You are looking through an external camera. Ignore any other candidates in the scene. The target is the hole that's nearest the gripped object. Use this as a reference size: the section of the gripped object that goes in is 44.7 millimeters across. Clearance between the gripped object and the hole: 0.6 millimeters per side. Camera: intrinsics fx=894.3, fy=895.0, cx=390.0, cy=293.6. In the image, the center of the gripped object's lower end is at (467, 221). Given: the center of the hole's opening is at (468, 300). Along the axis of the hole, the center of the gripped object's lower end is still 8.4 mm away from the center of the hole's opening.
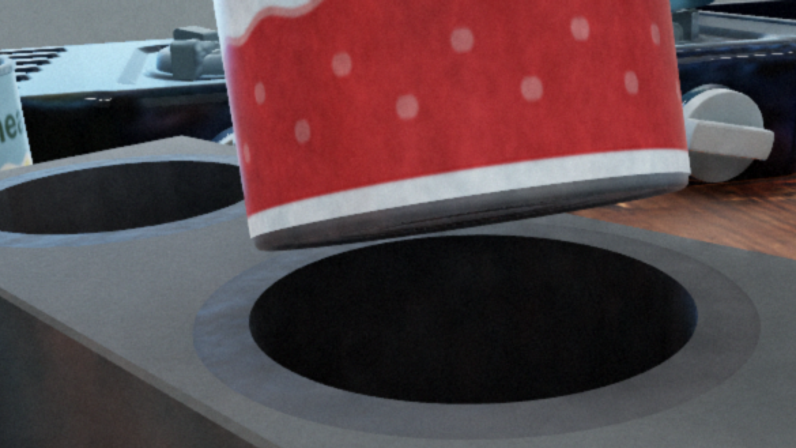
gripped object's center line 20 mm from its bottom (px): (440, 27)
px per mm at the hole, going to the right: 9.5
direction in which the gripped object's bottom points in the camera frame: [0.14, 0.99, 0.03]
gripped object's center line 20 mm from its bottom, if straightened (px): (464, 18)
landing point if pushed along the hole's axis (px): (468, 298)

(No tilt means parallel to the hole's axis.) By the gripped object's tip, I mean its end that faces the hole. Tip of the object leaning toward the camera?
Yes

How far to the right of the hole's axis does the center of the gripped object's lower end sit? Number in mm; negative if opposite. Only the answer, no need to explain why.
+0.1

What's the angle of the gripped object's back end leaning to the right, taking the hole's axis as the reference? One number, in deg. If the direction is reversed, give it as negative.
-7

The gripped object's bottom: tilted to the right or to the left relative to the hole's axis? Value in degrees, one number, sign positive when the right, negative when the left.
+7
